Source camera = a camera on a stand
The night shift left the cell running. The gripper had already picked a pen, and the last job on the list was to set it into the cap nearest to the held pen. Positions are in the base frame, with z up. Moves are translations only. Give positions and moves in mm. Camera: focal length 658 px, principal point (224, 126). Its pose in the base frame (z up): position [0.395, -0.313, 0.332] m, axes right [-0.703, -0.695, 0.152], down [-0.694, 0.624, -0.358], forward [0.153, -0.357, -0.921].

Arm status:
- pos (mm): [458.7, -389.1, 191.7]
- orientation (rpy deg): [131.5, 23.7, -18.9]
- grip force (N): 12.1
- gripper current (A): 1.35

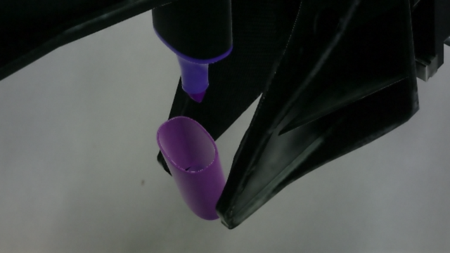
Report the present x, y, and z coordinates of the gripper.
[458.7, -389.1, 191.7]
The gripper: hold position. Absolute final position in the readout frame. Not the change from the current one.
[458.7, -389.1, 191.7]
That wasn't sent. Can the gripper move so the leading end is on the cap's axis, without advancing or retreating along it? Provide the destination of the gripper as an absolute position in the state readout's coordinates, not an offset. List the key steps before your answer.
Now at [458.7, -389.1, 191.7]
Move by [4.7, 5.5, -2.3]
x: 458.7 + 4.7 = 463.4
y: -389.1 + 5.5 = -383.6
z: 191.7 - 2.3 = 189.4
Answer: [463.4, -383.6, 189.4]
